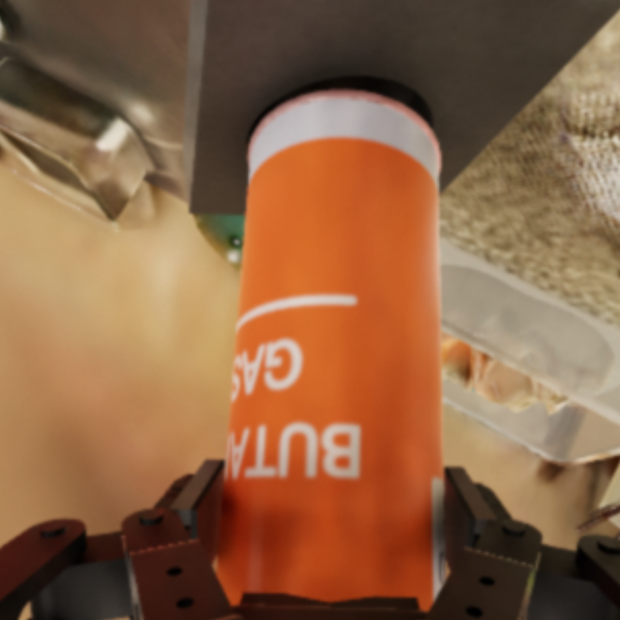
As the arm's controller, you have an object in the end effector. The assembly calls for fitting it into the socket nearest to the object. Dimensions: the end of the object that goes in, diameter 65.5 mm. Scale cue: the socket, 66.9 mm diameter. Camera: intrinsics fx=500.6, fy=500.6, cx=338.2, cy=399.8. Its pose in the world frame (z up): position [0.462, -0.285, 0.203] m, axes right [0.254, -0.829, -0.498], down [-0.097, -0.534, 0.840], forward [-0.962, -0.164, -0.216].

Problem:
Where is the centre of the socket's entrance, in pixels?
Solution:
(339, 146)
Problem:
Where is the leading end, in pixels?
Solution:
(344, 166)
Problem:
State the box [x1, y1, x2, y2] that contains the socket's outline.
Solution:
[245, 76, 433, 195]
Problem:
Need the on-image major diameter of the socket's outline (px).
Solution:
190
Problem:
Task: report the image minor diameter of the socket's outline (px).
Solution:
115
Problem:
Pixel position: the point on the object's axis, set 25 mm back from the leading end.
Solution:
(342, 230)
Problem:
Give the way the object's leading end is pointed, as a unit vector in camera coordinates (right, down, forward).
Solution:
[0.03, -0.97, 0.24]
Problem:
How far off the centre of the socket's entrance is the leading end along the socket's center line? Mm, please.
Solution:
11 mm
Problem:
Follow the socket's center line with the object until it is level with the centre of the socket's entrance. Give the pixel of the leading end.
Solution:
(340, 137)
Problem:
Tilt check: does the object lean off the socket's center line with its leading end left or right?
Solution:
Right
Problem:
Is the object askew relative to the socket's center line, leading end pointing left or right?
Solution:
Right
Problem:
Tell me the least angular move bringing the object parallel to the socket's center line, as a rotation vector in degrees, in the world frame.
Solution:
[11, -4, -4]
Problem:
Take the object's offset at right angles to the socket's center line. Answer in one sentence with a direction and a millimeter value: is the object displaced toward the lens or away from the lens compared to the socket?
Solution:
It is displaced 5 mm toward the lens.
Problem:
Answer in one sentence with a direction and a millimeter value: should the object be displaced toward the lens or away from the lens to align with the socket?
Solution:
It should be displaced 5 mm away from the lens.
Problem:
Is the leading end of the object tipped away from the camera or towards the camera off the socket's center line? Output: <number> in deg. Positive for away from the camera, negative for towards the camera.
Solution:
9
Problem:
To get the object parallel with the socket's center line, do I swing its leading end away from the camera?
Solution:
No
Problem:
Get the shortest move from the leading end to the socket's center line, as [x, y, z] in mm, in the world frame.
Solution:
[-5.0, -1.0, -0.6]
